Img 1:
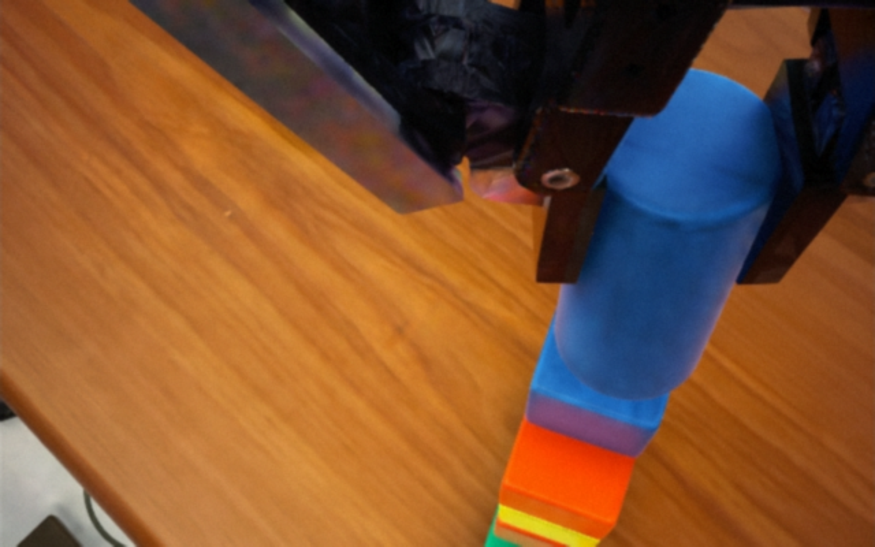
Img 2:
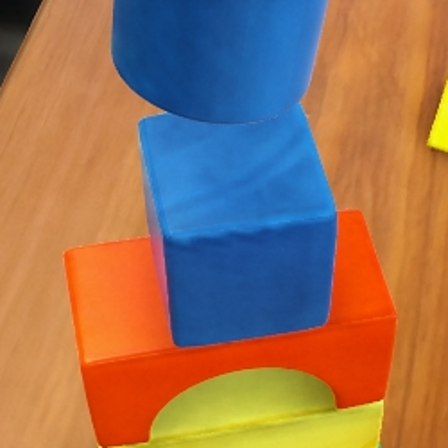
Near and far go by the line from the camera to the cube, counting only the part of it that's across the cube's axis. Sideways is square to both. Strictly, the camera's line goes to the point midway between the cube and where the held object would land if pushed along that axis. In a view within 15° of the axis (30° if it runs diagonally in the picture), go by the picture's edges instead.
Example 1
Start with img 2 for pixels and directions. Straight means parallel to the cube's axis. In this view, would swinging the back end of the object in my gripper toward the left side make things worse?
No

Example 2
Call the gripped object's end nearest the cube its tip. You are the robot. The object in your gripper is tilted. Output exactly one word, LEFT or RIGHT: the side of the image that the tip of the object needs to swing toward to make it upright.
RIGHT

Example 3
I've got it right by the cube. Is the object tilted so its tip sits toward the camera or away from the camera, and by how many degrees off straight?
Tip toward the camera, 3.6°

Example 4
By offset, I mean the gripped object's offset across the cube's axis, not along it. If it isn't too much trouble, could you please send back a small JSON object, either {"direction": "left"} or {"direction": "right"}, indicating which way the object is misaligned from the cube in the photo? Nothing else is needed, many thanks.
{"direction": "left"}

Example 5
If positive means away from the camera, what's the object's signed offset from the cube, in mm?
-1.9 mm

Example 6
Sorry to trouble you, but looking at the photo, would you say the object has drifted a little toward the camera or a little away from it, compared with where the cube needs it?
toward

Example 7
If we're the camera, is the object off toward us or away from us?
toward us
